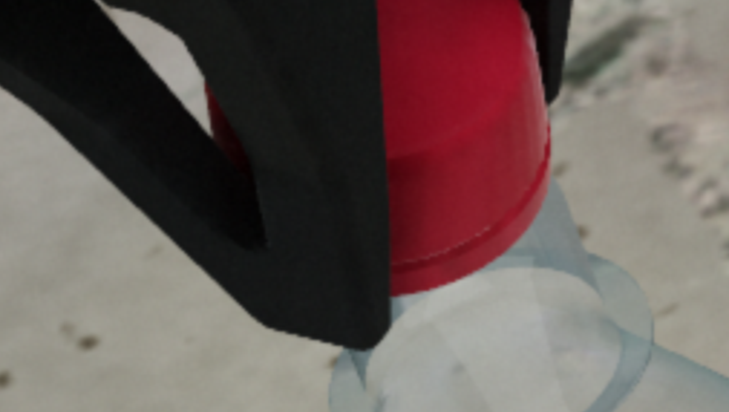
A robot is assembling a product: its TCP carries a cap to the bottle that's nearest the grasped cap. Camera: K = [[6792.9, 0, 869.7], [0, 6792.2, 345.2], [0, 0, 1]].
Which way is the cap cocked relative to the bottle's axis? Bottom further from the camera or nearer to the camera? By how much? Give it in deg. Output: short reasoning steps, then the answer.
If it were straight, the cap would be seen about 54° from end-on
It's seen about 43° from end-on
Its tail end leans 54 - 43 = 11° nearer to the camera, so its bottom points further from the camera
=> further, 11°

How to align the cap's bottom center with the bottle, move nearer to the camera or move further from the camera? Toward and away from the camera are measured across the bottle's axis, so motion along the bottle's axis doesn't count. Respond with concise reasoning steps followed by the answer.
Bottom at (387, 175), bottle at (442, 237)
Gap along the axis ≈ 7.2 mm
Pushed straight on, it lands at (409, 231)
Its miss has a component of 18.3 px further from the camera
Scale that way ≈ 6.18 px/mm
Offset = 18.3 / 6.18 = 3.0 mm
=> nearer

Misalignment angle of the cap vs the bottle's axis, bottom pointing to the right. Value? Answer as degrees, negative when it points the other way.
-9

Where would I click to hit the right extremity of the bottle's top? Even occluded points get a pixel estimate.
(563, 190)

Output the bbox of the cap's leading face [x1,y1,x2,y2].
[223, 55, 551, 298]

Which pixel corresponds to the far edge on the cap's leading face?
(348, 62)

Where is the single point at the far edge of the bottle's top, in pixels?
(413, 166)

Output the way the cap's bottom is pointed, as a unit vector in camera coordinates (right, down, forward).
[0.05, 0.66, 0.75]

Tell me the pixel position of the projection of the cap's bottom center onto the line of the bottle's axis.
(420, 182)
